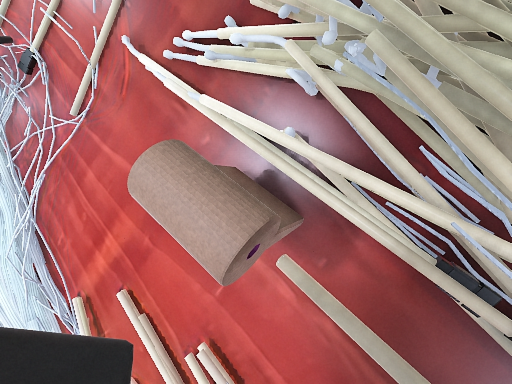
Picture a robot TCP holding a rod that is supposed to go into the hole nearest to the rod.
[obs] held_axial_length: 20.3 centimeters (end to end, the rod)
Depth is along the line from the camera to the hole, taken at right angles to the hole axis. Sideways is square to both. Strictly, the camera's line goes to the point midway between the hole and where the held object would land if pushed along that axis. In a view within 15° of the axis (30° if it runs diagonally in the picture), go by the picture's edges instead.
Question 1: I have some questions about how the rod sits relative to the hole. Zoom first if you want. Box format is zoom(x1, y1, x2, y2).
zoom(230, 220, 340, 330)
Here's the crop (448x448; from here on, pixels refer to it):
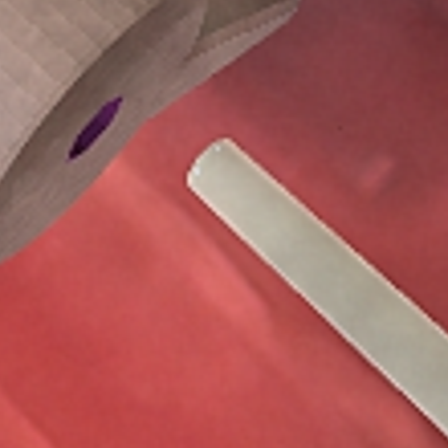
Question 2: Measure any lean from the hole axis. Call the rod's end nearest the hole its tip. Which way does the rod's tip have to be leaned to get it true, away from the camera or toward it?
Toward
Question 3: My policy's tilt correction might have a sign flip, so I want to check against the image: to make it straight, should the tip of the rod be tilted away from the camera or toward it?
The tip should be tilted toward the camera.
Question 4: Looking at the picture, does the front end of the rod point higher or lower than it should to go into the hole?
higher
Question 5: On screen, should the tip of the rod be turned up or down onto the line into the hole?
down
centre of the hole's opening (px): [95, 128]
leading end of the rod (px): [209, 163]
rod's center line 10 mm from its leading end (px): [301, 248]
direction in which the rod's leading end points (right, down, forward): [-0.64, -0.50, 0.58]
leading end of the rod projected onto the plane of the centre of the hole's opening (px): [129, 95]
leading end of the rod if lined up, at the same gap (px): [176, 198]
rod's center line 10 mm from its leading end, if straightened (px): [308, 247]
